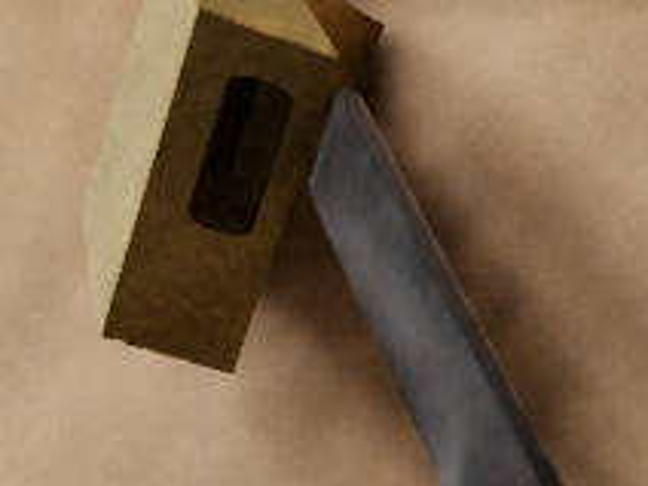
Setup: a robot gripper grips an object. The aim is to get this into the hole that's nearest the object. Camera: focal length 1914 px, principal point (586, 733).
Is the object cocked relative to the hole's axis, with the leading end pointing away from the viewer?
no

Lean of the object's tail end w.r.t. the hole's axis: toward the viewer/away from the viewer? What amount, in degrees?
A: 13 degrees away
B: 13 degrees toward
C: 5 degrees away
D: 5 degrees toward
A

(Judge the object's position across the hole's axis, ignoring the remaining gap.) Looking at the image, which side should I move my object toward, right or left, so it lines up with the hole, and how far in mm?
Left, 10.1 mm

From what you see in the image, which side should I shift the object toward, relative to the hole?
The left

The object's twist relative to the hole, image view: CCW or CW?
CCW

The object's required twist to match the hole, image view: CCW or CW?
CW

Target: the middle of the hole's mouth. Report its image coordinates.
(240, 157)

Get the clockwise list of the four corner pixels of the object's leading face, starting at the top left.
(336, 84), (361, 90), (328, 195), (303, 190)

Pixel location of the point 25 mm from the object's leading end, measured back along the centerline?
(390, 259)

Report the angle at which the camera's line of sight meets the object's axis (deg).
31

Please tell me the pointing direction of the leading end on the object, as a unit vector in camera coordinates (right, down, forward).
[-0.33, -0.69, 0.65]

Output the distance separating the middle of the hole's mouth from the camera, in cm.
22.7 cm

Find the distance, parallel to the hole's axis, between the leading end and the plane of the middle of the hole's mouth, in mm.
2.6 mm

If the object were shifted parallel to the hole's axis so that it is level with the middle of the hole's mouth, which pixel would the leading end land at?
(328, 134)

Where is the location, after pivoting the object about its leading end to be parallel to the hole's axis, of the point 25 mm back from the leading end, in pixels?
(369, 211)
